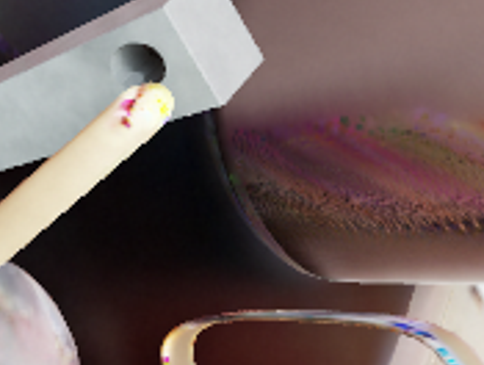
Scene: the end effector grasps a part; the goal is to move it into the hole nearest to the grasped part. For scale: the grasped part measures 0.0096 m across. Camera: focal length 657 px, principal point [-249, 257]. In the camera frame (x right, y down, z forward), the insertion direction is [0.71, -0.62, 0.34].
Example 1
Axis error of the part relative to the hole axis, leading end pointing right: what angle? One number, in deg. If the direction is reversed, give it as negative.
+4
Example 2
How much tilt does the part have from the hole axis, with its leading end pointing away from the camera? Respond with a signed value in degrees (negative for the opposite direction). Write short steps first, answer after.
Leading end at [161, 93]
30 mm back along its center line: [51, 189]
If it were straight, that would be at [76, 183]
The difference has a component of 22.9 px away from the camera
At about 3.96 px/mm, that's 22.9 / 3.96 = 5.8 mm
Its tail end leans asin(5.8 / 30) = 11° that way, so its leading end points toward the camera
Answer: -11
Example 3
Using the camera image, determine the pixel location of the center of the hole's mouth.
[137, 67]
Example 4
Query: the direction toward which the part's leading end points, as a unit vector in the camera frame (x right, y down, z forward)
[0.76, -0.63, 0.14]
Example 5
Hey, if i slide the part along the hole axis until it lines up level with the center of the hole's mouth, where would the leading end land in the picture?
[170, 83]
